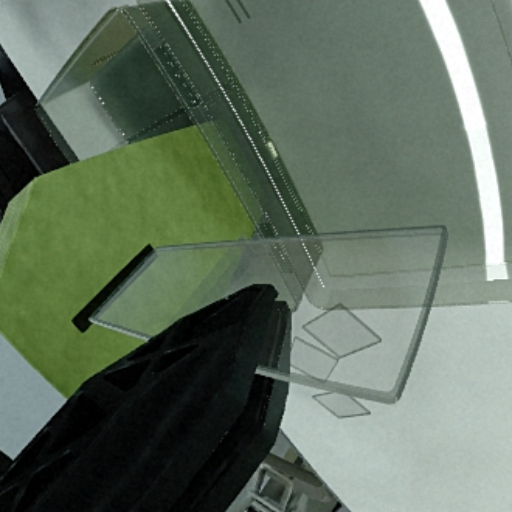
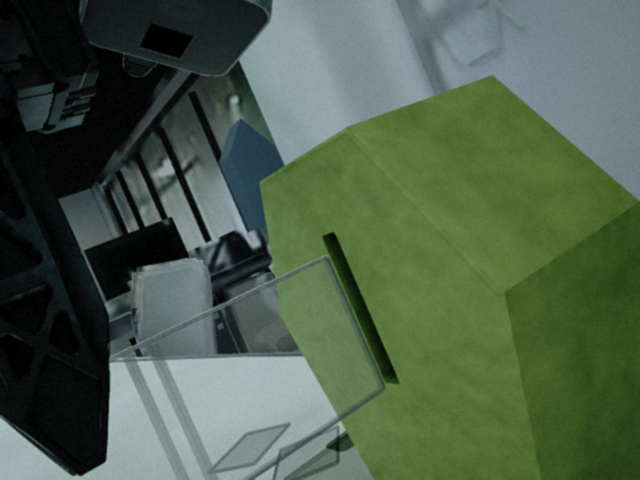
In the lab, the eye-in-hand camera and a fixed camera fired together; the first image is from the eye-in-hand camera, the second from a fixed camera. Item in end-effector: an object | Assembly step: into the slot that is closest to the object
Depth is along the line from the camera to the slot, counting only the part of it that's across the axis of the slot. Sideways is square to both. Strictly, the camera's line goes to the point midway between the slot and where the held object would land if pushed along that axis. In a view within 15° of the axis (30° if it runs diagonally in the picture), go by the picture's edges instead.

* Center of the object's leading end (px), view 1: [124, 282]
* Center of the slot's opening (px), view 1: [116, 286]
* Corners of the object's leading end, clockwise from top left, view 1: [155, 246], [158, 250], [91, 322], [88, 318]
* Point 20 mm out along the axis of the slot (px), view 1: [143, 288]
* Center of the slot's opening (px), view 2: [360, 309]
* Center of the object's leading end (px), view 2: [355, 322]
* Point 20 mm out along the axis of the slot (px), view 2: [302, 342]
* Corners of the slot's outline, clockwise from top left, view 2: [321, 236], [334, 231], [400, 384], [385, 382]
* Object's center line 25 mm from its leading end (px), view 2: [281, 364]
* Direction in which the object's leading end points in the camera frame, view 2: [0.78, -0.35, 0.52]
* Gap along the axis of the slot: 3.0 mm
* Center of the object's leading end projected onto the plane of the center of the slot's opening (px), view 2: [363, 317]
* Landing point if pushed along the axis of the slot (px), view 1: [121, 282]
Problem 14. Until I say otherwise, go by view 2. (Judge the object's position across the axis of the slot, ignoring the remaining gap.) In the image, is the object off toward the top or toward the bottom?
Bottom
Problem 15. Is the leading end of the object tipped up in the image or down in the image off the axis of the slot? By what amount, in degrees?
1° down
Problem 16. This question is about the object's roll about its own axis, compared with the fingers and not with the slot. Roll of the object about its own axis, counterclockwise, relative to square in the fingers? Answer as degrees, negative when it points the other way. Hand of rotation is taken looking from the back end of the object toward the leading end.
1
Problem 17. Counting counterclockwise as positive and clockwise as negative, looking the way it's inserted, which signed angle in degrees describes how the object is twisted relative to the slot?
2°
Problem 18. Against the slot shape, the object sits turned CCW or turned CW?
CCW
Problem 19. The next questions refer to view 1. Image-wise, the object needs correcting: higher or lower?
Lower
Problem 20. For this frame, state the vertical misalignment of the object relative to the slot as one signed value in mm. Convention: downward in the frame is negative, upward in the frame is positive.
+1.7 mm
